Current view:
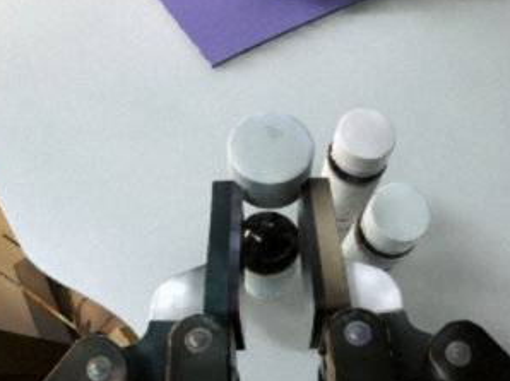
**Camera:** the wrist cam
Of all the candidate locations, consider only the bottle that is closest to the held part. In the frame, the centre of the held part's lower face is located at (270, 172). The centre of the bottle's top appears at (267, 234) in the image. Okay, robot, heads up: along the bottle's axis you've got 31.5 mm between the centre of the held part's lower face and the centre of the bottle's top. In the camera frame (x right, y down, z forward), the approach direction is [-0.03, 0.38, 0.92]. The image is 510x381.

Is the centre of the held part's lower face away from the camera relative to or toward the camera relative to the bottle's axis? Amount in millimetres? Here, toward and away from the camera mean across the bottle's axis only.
Away, 7 mm
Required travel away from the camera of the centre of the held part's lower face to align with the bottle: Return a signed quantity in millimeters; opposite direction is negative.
-7
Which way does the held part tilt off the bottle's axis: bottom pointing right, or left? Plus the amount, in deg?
0 degrees
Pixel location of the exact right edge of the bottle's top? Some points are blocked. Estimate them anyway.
(292, 234)
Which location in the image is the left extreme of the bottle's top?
(242, 234)
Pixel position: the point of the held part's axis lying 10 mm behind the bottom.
(270, 153)
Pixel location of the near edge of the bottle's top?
(267, 258)
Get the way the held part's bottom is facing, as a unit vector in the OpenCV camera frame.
[-0.03, 0.44, 0.90]
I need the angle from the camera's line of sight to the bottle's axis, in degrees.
18 degrees
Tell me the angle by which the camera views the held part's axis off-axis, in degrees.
29 degrees
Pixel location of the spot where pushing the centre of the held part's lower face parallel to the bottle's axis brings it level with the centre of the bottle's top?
(269, 214)
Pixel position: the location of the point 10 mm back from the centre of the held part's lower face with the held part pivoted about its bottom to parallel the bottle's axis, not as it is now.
(270, 155)
